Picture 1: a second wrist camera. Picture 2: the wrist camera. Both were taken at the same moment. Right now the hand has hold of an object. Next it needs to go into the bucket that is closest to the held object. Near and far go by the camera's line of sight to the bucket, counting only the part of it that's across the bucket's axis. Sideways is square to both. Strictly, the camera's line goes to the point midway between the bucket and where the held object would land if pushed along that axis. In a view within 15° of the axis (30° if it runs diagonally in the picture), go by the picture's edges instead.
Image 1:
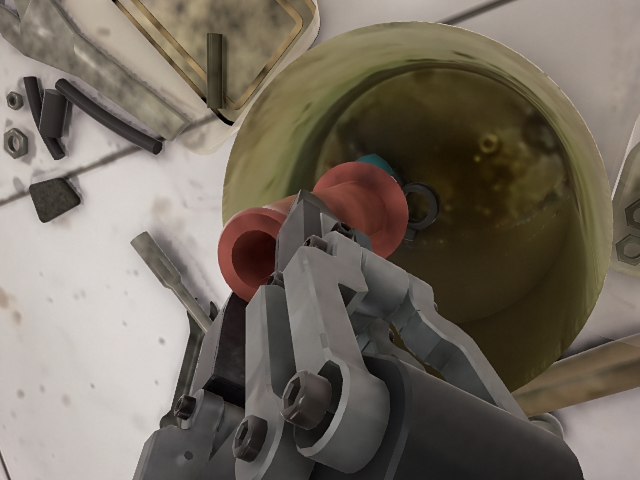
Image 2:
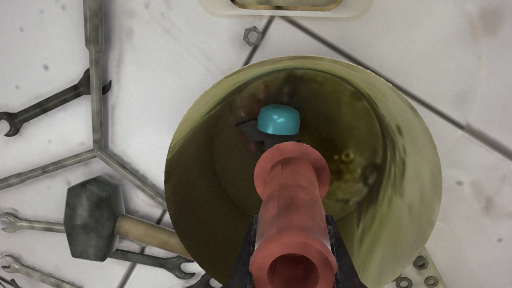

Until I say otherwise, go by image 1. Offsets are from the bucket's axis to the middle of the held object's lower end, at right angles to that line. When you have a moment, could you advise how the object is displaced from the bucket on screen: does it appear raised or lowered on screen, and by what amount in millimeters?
Raised, 13.1 mm

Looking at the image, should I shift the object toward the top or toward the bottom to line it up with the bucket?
Shift it toward the bottom of the image.

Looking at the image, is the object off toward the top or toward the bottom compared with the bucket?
It's off toward the top of the image.

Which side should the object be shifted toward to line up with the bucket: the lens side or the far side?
the lens side
